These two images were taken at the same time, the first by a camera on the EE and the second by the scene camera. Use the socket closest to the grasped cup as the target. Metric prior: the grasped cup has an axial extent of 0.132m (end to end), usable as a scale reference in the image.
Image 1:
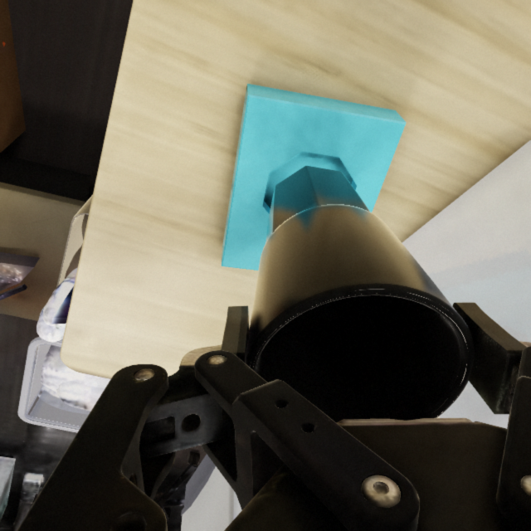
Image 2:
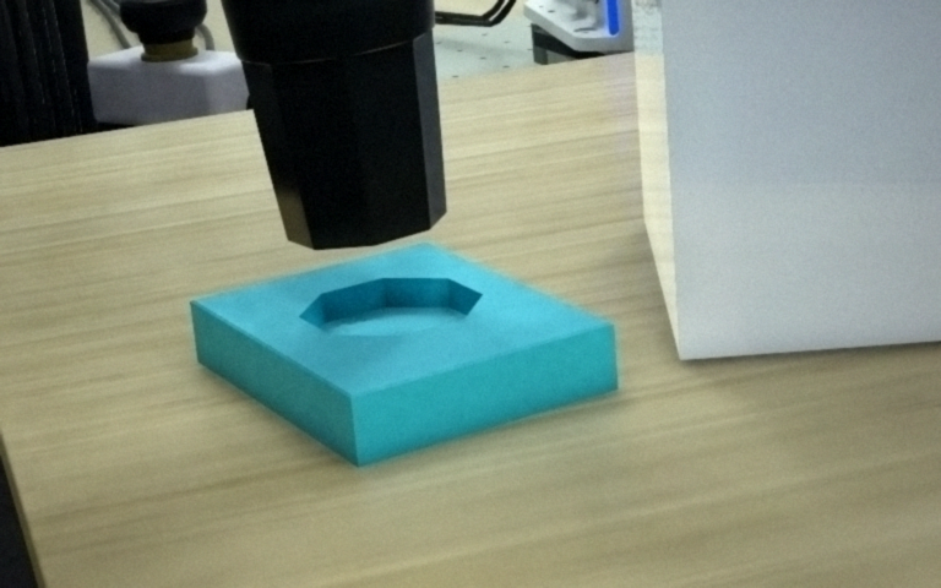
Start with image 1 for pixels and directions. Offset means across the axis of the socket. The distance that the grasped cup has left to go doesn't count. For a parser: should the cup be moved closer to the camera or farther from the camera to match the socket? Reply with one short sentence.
It should be moved farther from the camera.

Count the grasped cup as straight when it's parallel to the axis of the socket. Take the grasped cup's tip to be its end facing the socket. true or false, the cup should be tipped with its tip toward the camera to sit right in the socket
true

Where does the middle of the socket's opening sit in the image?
(309, 195)

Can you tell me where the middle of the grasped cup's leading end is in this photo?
(313, 208)

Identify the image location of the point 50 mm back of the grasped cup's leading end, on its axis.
(324, 252)

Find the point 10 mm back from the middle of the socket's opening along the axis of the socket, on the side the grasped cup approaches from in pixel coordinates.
(311, 203)

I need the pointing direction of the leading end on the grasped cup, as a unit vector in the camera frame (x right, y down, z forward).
[-0.02, -0.55, 0.83]

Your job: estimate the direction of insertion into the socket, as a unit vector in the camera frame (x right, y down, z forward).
[-0.05, -0.61, 0.79]

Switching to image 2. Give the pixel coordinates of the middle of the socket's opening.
(391, 305)

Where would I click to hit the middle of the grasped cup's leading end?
(367, 227)

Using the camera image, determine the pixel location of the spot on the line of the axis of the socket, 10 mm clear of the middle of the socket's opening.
(388, 277)

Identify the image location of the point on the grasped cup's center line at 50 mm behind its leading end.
(342, 80)

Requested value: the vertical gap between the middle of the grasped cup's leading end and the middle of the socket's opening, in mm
26.8 mm

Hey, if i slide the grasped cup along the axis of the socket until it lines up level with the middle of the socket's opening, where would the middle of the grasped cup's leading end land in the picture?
(375, 303)

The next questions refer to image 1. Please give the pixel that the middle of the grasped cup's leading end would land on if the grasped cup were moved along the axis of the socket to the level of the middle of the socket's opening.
(307, 187)

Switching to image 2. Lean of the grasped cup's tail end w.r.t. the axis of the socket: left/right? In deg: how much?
Left, 4°

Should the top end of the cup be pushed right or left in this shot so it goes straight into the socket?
Right.
